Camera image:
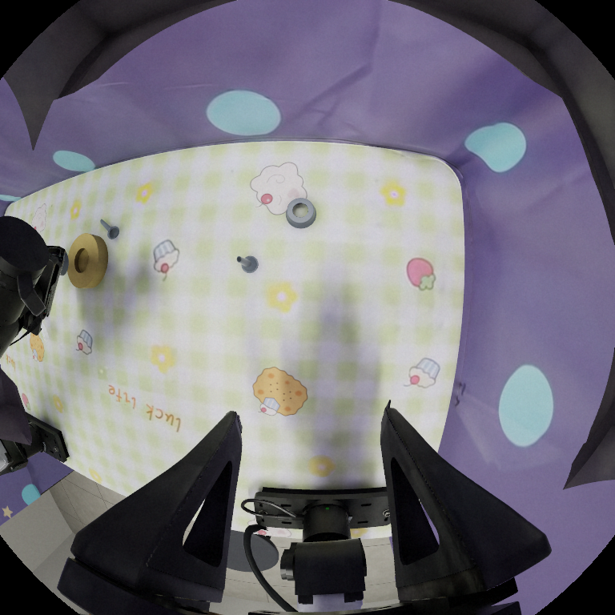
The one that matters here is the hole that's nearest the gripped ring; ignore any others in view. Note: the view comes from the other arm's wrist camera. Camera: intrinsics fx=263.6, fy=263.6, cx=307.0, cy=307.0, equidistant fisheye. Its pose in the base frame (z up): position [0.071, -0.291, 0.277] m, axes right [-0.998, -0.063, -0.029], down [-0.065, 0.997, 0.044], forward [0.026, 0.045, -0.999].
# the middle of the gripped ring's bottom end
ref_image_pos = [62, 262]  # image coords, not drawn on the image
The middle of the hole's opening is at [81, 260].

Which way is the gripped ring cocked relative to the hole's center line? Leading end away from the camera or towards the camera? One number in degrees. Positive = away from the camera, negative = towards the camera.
-1
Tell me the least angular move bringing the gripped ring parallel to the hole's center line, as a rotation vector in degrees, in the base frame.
[7, -1, 0]
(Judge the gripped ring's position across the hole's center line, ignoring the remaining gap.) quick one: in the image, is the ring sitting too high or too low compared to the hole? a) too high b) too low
b
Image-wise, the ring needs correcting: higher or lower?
Higher
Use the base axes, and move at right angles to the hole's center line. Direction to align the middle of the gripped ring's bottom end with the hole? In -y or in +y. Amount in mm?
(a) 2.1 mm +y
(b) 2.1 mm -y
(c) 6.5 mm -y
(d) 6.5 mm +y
c
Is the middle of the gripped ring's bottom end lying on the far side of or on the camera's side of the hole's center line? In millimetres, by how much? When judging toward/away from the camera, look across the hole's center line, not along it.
Can't tell exactly from this view: probably between 0.0 mm and 12.0 mm to the far side. A closer look or another angle would help.
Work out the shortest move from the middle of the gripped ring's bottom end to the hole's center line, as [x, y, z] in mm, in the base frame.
[-2.7, -6.5, 0.0]
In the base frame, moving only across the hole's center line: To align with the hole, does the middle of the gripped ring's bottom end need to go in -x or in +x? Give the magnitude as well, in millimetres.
Hard to tell from this view: probably between 11.0 mm -x and 1.0 mm +x. A closer look or another angle would help.
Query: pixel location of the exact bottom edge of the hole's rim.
[79, 272]
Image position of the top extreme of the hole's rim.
[83, 248]
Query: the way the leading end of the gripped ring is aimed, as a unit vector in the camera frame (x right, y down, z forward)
[0.06, -0.16, 0.99]
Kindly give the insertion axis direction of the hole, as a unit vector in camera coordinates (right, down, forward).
[0.03, -0.04, 1.00]
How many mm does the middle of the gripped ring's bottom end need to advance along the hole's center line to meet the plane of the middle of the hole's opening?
36.2 mm
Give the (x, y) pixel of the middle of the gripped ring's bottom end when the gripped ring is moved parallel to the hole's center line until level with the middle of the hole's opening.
[79, 264]
